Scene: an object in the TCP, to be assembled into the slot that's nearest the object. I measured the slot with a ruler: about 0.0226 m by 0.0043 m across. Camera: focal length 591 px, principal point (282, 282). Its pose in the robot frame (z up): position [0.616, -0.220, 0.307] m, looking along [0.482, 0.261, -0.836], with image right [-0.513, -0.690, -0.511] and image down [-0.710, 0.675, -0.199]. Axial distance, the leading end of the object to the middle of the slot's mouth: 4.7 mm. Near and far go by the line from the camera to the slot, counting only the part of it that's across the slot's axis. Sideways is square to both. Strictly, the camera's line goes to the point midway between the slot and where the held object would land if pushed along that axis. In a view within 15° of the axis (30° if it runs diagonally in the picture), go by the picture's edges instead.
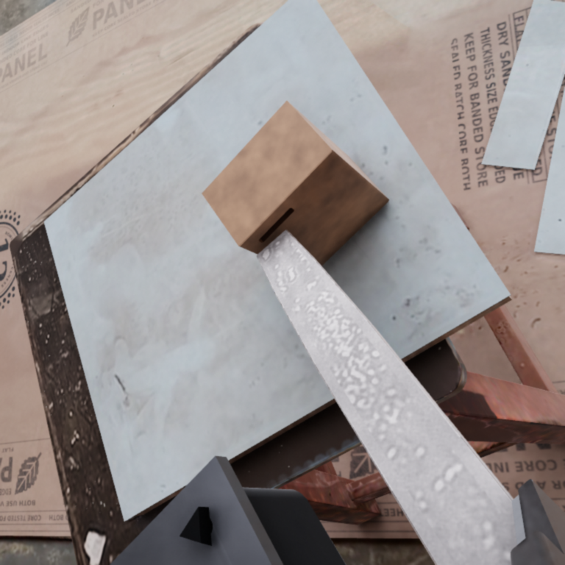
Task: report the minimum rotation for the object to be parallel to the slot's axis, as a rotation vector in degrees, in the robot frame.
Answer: [0, -20, -5]

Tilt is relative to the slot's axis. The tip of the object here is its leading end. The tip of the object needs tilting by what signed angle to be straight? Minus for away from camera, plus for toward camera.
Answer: +21°

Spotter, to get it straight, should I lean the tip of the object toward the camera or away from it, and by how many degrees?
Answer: Toward the camera, 21°

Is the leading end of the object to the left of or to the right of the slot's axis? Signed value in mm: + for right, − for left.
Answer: -6.7

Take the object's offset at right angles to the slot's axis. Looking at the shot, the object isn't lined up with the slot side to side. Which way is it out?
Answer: Left

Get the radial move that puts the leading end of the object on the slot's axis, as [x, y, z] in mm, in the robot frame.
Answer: [0.0, -7.5, 2.1]

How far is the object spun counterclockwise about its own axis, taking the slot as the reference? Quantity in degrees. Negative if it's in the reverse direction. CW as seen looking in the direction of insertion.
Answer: -9

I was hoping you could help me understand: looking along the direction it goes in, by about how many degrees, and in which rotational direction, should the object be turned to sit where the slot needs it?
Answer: 9° counterclockwise

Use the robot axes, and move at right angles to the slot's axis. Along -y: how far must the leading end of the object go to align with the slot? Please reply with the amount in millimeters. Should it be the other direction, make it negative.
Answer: 7.5

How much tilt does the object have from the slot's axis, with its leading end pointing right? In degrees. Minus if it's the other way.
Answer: 0

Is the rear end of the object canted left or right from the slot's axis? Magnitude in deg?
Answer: 0°

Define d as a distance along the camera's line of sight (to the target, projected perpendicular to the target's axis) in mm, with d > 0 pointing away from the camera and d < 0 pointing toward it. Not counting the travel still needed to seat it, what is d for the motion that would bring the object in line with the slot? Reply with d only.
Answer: -4.0

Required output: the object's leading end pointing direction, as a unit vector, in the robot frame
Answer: [0.93, 0.09, -0.35]
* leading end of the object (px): (272, 244)
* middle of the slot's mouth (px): (276, 225)
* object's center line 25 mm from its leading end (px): (292, 271)
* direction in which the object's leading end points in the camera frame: [-0.36, -0.54, 0.76]
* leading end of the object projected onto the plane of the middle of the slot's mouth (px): (267, 237)
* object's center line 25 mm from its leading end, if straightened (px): (300, 281)
